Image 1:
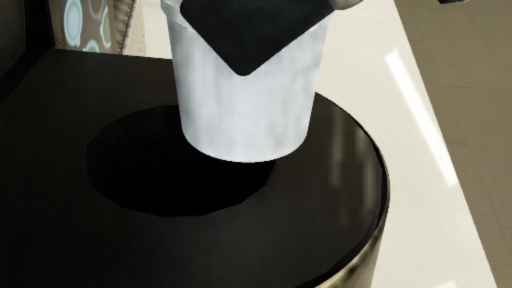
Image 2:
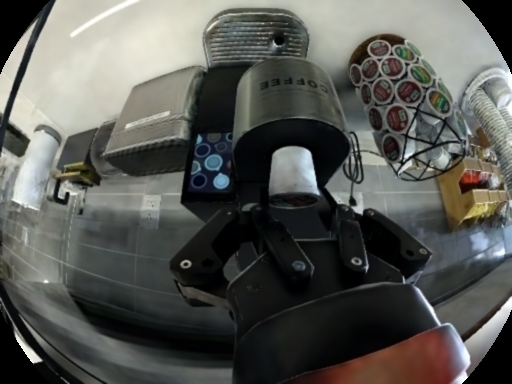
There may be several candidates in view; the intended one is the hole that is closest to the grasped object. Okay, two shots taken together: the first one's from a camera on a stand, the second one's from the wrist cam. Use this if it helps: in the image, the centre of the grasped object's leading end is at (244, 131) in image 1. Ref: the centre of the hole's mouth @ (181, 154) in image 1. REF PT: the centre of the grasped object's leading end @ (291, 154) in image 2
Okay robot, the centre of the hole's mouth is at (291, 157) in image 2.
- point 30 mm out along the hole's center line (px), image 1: (179, 63)
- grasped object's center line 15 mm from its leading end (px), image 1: (245, 85)
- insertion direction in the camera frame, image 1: [-0.05, 0.82, 0.57]
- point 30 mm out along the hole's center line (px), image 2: (293, 184)
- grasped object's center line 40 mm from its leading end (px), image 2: (293, 195)
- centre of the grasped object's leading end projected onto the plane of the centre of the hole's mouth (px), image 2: (290, 147)
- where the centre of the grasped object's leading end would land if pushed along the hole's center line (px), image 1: (243, 153)
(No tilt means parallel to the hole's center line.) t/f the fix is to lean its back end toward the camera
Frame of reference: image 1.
true
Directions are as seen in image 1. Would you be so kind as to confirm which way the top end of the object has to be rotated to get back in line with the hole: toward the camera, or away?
Toward
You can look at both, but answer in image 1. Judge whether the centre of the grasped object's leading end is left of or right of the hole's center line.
right
